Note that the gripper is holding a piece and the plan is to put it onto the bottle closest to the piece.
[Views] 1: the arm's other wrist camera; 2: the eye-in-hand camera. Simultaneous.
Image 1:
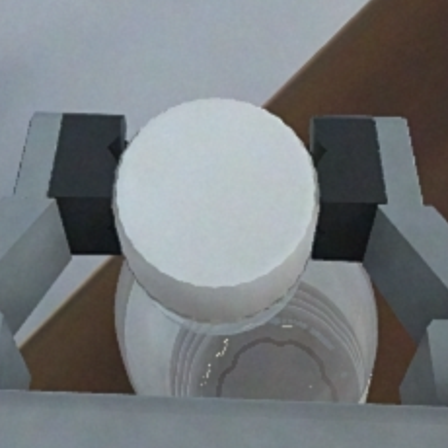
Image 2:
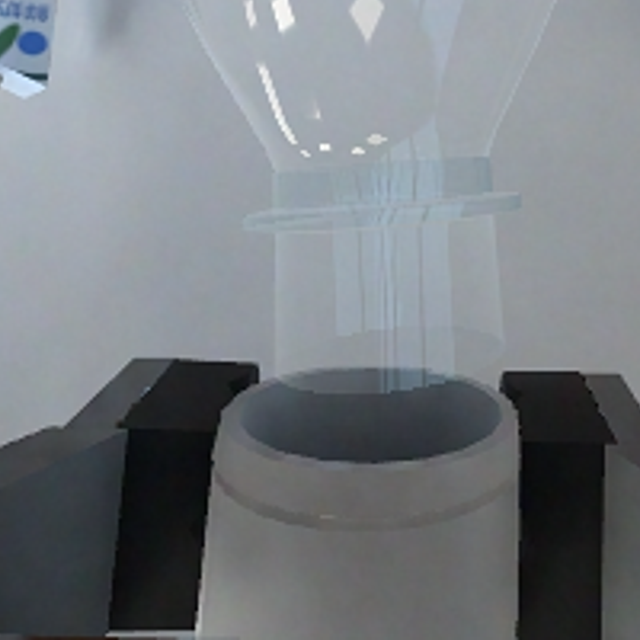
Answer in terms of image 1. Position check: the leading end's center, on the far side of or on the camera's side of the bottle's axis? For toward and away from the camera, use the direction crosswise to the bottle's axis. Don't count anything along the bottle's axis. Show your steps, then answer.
Image 1: leading end at (216, 227), bottle at (218, 239)
Image 2: leading end at (373, 406), bottle at (386, 220)
Let g be the gap along the axis, d the offset away from image 1's camera, and s the offset to the right in image 1
s ≈ 0.4 mm
In image 1 it looks 1.9 mm out along the axis: 0.34 g + 0.94 d = 1.9
In image 2 it looks 18.5 mm out along the axis: 1.0 g - 0.05 d - 0.02 s = 18.5
Solving: g = 18.3 mm, d = -4.6 mm
=> Camera's side
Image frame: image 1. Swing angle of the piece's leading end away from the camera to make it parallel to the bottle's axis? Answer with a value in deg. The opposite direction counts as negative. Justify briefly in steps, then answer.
Leading end at (216, 227)
10 mm back along its center line: (215, 205)
If it were straight, that would be at (208, 205)
The difference has a component of 2.6 px towards the camera
At about 6.18 px/mm, that's 2.6 / 6.18 = 0.4 mm
Its back end leans asin(0.4 / 10) = 2° that way, so its leading end points away from the camera
=> -2
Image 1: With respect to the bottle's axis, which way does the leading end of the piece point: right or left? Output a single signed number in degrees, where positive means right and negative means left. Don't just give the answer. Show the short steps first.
Leading end at (216, 227)
10 mm back along its center line: (215, 205)
If it were straight, that would be at (208, 205)
The difference has a component of 6.3 px right
At about 6.5 px/mm, that's 6.3 / 6.5 = 1.0 mm
Its back end leans asin(1.0 / 10) = 6° that way, so its leading end points left
=> -6
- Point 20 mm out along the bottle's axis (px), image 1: (203, 199)
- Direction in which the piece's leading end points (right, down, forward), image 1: [0.05, 0.56, 0.83]
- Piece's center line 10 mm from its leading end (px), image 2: (366, 519)
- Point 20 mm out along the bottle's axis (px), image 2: (394, 408)
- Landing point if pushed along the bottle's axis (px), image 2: (367, 224)
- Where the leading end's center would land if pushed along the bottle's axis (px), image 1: (228, 261)
